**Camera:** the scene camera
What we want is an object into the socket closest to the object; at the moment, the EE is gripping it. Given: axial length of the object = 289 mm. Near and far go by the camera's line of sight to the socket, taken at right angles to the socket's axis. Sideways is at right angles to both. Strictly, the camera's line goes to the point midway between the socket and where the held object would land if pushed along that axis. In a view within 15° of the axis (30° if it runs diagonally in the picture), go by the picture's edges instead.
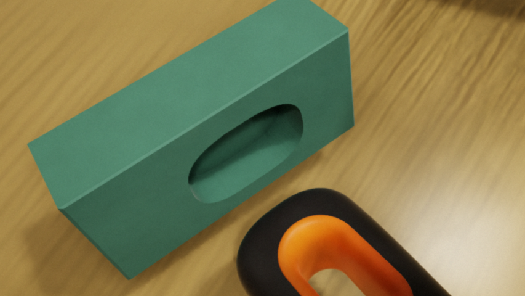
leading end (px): (277,218)
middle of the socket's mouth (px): (248,153)
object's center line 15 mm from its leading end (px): (310,257)
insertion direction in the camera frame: [-0.57, -0.59, 0.58]
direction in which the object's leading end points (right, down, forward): [-0.58, -0.57, 0.59]
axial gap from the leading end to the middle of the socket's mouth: 16.2 mm
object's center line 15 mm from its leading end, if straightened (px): (309,257)
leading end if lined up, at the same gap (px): (281,191)
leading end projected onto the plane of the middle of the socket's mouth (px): (246,181)
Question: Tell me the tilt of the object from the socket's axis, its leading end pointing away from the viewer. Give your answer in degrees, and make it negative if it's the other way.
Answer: 1
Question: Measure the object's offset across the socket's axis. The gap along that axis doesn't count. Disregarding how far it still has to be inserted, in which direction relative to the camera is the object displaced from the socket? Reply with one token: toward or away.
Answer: away
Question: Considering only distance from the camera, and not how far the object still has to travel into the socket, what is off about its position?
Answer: It is too far from the camera
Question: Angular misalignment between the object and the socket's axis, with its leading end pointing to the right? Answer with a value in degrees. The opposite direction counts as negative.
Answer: -1
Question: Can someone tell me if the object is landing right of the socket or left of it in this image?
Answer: It's landing left of it.
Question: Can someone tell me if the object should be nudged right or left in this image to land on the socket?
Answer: It should be nudged right.
